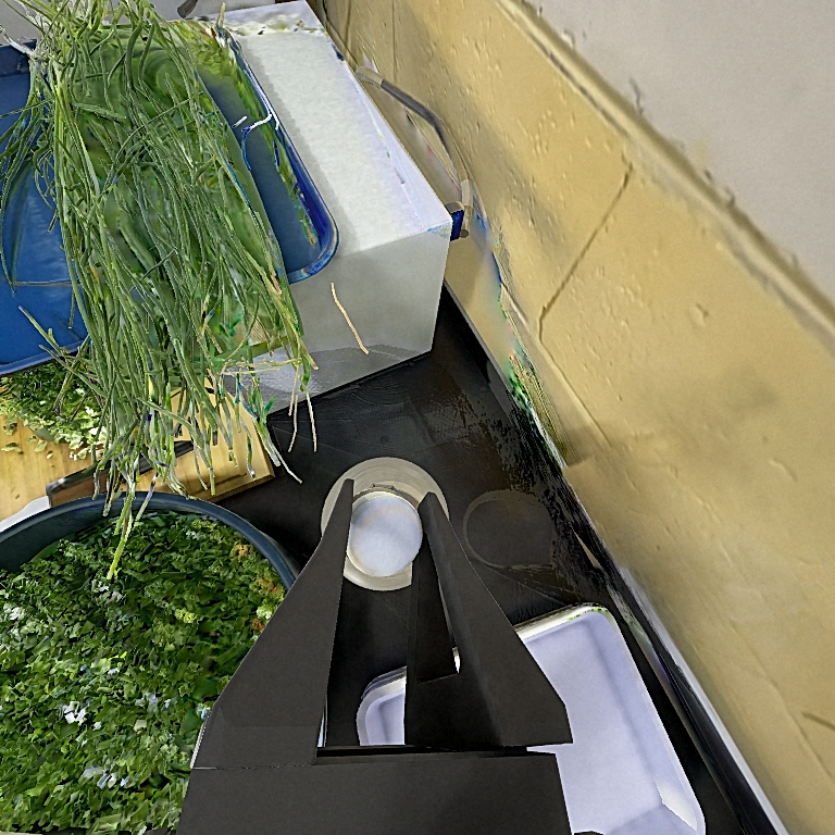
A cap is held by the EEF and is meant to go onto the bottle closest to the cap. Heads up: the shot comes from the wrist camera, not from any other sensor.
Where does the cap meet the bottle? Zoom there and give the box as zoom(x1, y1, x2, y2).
zoom(290, 430, 460, 600)
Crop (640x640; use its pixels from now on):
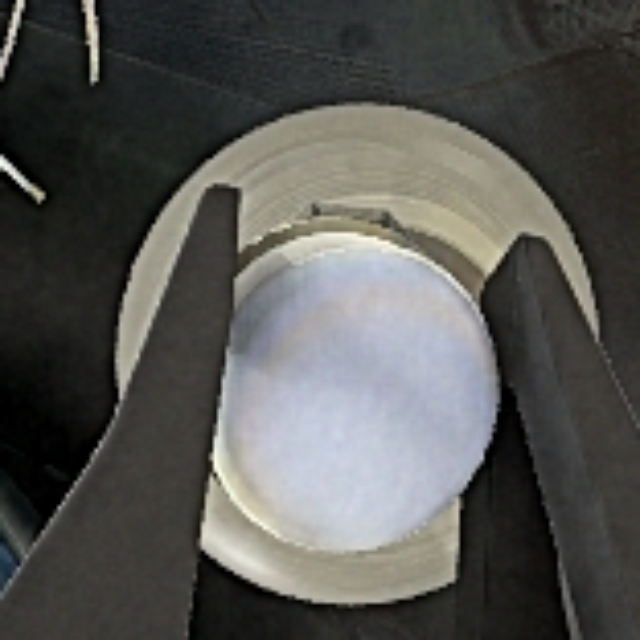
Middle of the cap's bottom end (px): [328, 365]
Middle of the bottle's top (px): [338, 299]
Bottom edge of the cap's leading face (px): [317, 520]
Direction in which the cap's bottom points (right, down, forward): [-0.27, 0.14, 0.95]
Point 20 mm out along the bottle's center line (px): [330, 285]
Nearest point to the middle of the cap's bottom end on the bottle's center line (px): [331, 286]
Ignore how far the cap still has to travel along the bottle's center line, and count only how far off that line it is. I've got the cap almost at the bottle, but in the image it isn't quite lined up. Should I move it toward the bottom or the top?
top
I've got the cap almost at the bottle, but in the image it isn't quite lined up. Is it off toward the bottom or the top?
bottom
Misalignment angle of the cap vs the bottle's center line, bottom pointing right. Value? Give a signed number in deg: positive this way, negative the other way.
-13
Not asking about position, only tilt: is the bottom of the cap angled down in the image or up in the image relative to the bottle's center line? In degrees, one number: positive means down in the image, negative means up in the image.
-11
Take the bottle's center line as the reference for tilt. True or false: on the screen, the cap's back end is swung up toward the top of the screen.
False
